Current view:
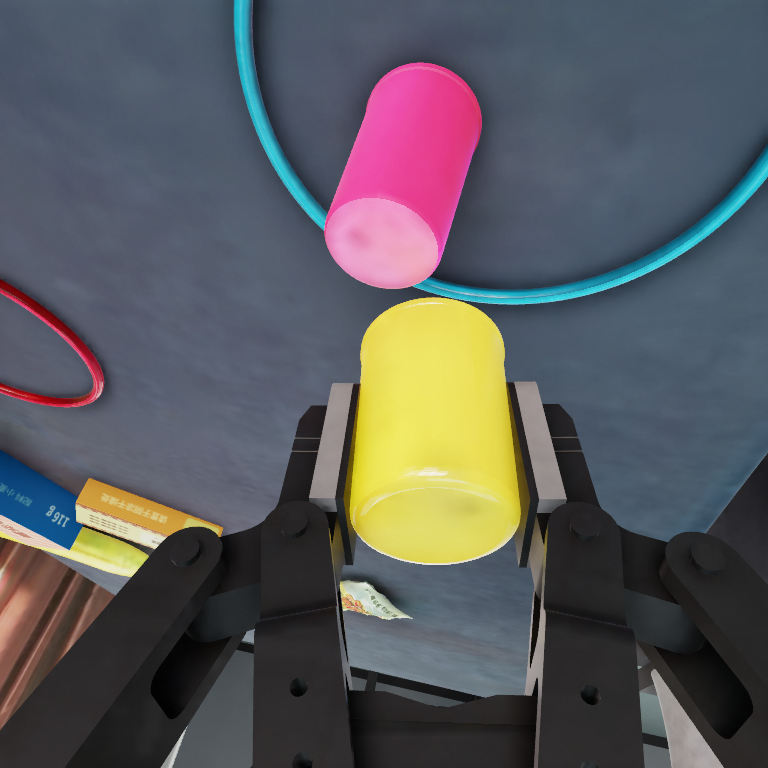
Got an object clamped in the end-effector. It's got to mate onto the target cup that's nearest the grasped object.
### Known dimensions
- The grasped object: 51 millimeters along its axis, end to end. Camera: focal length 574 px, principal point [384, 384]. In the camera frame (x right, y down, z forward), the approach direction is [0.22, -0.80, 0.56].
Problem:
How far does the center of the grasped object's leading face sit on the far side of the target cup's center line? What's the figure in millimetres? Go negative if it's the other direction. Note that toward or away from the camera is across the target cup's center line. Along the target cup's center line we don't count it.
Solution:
25.0
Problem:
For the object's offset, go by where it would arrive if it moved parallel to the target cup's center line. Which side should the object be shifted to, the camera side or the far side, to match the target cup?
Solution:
The camera side, 25.0 mm.
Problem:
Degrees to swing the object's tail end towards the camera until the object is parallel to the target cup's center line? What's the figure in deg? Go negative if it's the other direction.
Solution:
-11.0
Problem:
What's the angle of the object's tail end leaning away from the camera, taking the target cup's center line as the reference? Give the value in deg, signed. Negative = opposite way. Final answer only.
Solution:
-11.0
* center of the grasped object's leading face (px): [431, 354]
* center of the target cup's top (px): [380, 248]
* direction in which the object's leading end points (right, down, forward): [0.05, -0.71, 0.70]
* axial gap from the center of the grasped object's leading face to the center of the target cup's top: 6.3 mm
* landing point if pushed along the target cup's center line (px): [435, 336]
